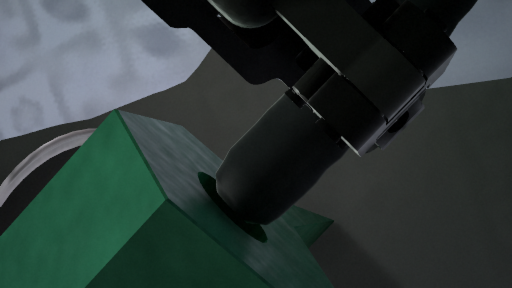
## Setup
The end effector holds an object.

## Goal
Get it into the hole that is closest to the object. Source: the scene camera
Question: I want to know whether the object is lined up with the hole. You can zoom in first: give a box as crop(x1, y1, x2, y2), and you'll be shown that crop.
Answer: crop(150, 68, 370, 288)
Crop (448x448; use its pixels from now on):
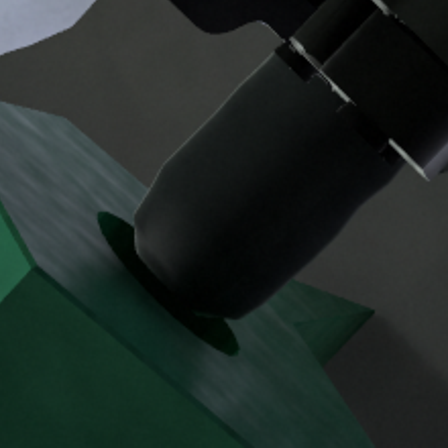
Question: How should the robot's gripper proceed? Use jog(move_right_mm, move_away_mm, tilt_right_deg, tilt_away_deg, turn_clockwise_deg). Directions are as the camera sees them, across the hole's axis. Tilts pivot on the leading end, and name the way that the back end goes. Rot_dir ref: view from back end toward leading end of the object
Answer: jog(0.1, 6.2, -2, -7, 0)
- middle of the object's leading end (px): [166, 283]
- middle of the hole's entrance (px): [167, 282]
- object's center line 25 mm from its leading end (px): [311, 137]
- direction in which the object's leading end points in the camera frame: [-0.70, 0.71, 0.08]
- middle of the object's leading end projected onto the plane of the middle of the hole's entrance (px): [159, 290]
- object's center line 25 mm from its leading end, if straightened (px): [304, 135]
